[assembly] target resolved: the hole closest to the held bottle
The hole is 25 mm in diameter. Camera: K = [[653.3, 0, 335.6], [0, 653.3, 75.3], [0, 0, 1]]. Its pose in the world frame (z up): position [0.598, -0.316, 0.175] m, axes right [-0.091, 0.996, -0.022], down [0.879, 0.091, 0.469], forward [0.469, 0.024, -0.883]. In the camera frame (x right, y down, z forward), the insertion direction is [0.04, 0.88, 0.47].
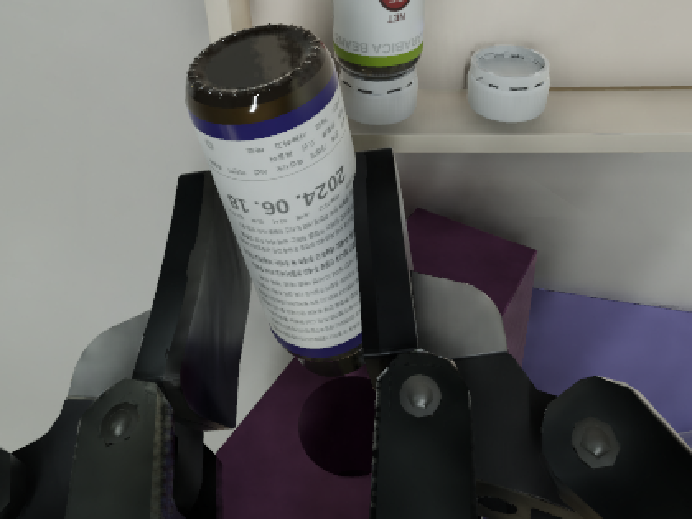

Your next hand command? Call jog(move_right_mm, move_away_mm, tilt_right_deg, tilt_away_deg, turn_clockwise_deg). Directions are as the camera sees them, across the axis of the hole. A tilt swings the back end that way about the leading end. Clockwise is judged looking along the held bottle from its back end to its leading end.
jog(2.3, 1.0, 8, 4, 0)
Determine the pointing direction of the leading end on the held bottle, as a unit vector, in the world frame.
[0.96, 0.27, -0.08]
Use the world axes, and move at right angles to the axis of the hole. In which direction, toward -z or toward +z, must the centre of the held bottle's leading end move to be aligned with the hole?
-z
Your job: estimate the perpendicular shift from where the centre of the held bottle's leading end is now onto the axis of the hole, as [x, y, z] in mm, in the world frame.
[-0.3, 2.2, -1.2]
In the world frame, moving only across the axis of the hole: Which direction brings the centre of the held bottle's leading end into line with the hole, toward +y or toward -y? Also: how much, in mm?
2.2 mm +y
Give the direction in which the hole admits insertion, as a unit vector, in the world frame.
[0.99, 0.13, 0.00]
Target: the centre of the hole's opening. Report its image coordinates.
(351, 422)
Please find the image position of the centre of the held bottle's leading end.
(336, 336)
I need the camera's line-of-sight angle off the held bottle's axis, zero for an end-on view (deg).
37
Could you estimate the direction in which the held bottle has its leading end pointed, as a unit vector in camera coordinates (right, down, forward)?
[0.19, 0.83, 0.53]
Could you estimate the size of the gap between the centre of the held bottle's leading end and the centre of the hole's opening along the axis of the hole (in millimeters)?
30.3
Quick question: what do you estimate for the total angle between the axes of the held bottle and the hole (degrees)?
10
